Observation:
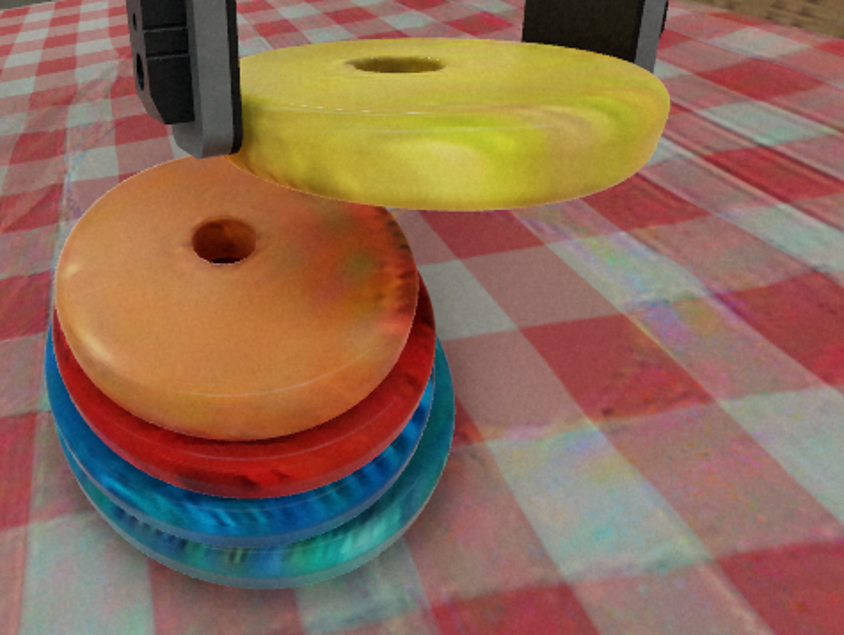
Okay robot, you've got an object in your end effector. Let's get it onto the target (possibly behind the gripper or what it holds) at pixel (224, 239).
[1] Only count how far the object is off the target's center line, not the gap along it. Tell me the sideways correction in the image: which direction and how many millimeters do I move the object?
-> Left, 35 mm
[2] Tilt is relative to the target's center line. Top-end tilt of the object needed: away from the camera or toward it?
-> The top end needs tilting 13° toward the camera.
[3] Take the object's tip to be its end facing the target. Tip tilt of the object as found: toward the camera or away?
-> As found, the tip is tilted 13° toward the camera.
